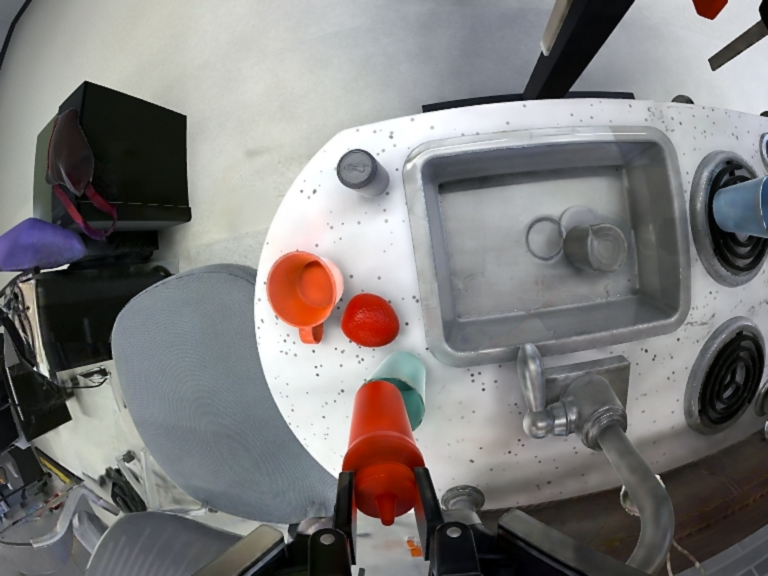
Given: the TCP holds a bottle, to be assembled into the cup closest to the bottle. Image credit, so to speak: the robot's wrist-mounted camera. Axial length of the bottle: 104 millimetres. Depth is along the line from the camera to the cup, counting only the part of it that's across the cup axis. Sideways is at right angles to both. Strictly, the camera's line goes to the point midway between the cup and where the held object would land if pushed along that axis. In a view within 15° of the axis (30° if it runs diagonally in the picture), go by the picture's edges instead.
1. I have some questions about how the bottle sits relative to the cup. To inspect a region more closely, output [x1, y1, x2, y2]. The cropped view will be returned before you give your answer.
[220, 280, 470, 530]
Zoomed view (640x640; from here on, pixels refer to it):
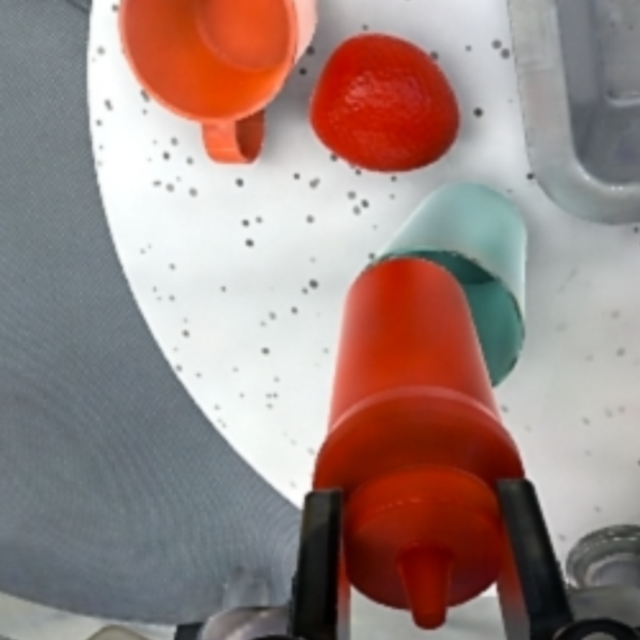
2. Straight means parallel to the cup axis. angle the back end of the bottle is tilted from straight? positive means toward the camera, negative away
+5°
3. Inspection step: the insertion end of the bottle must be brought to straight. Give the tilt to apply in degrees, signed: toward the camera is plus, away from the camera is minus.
5°
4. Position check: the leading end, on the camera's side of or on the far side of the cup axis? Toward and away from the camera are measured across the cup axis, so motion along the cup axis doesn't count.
Camera's side
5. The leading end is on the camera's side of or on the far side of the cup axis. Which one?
Camera's side
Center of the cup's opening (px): x=432, y=329
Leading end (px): x=405, y=310
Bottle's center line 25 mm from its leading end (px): x=409, y=361
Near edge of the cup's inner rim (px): x=463, y=258
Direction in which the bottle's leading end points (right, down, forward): [-0.05, -0.14, 0.99]
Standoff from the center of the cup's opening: 9 mm
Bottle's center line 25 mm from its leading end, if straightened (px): x=381, y=360
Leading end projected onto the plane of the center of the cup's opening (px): x=412, y=295
